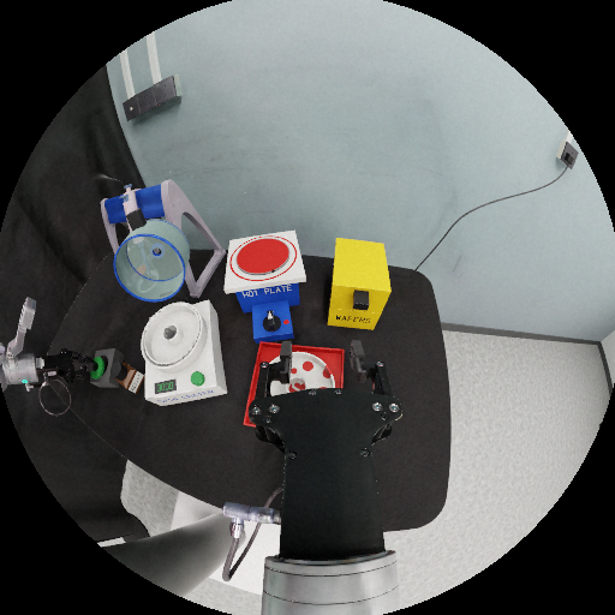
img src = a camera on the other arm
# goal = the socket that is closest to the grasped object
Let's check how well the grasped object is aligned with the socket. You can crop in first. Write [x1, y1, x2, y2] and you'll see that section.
[30, 310, 160, 440]
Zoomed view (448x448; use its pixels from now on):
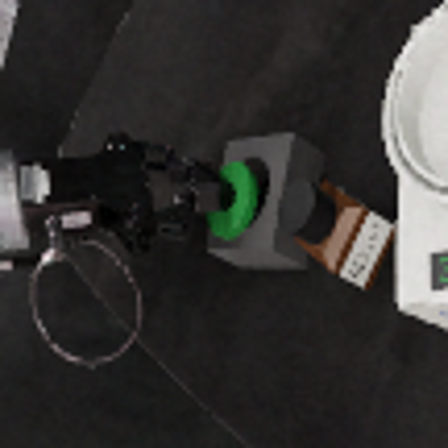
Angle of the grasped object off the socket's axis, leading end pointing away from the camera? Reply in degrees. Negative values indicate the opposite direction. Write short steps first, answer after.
If it were straight, the grasped object would be seen about 55° from end-on
It's seen about 55° from end-on
Its back end leans 55 - 55 = 0°
Answer: 0
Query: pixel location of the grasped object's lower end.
(235, 202)
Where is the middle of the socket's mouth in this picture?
(245, 193)
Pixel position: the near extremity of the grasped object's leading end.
(253, 213)
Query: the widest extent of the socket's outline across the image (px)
78
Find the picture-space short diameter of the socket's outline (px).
43
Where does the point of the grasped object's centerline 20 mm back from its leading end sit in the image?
(215, 190)
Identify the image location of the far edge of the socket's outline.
(227, 182)
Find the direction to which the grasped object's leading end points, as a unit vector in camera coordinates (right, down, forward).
[0.01, 0.56, 0.83]
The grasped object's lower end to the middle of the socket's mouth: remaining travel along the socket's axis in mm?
Hard to tell at this size: roughly 0 to 43 mm. A closer look would help.
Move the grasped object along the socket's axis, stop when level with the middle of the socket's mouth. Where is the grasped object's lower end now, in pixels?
(239, 204)
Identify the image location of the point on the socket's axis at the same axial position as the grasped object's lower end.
(241, 190)
